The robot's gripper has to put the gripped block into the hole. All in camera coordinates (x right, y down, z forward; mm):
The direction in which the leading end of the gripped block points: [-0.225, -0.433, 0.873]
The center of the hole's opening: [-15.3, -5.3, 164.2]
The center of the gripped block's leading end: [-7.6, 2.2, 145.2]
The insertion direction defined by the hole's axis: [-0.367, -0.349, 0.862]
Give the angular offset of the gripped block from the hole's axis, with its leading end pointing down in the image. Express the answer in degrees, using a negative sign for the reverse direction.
-4.2
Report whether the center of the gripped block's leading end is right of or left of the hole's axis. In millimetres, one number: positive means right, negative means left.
-0.4
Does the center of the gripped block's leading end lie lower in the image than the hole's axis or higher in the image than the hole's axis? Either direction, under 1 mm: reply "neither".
neither
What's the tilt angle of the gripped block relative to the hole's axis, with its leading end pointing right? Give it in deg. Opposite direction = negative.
+8.5
